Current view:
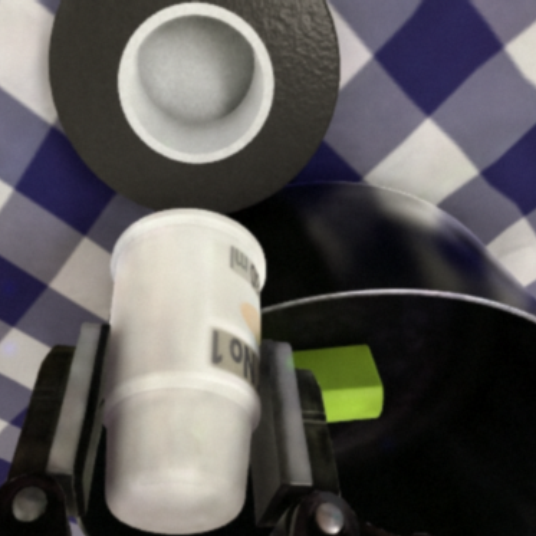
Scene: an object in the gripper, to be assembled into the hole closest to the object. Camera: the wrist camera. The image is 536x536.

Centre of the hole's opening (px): (196, 89)
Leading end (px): (189, 267)
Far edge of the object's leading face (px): (189, 316)
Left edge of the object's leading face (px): (112, 265)
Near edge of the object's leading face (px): (188, 206)
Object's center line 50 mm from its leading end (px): (180, 420)
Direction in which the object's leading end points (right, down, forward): [0.00, -0.71, 0.70]
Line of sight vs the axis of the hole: 14.9°
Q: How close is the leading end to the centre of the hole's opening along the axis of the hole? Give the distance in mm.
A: Can't tell exactly from nearly end-on: probably 57 to 78 mm. A side view would settle it.
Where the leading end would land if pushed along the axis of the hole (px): (190, 175)
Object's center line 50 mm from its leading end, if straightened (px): (187, 395)
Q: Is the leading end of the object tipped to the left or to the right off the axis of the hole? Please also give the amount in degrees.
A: Right, 1.8°
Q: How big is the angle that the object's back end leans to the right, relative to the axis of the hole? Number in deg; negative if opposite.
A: -1.8
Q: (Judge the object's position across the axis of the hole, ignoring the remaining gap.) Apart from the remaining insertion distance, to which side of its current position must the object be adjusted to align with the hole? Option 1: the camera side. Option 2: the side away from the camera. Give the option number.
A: 1
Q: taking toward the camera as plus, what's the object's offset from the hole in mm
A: -34 mm
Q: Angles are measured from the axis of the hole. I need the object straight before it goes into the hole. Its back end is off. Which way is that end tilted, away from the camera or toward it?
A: Away from the camera.
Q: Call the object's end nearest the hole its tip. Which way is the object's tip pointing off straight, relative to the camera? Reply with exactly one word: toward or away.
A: toward
